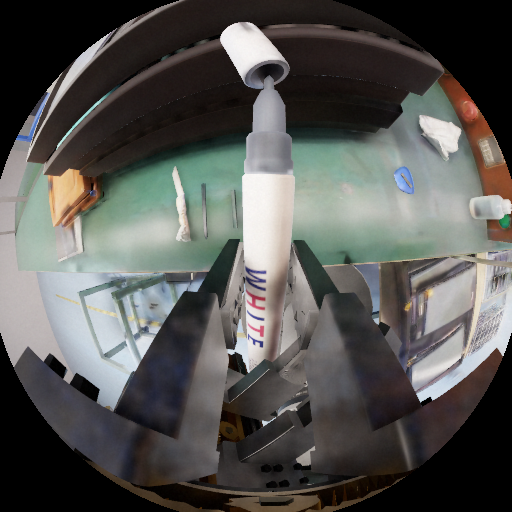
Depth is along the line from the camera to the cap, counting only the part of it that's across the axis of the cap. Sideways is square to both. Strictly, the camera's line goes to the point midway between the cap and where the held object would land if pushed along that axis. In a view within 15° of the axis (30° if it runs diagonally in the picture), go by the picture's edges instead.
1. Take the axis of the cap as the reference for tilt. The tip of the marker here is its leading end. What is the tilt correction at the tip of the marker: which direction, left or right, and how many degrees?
Left, 24°
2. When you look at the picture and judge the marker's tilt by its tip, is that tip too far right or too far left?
The tip is too far right.
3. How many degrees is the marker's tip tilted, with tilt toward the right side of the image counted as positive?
24°
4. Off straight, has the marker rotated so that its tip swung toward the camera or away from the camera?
Toward the camera
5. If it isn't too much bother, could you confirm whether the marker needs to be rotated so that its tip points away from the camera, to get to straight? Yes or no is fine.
Yes
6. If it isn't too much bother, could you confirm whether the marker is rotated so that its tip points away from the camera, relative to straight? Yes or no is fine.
No
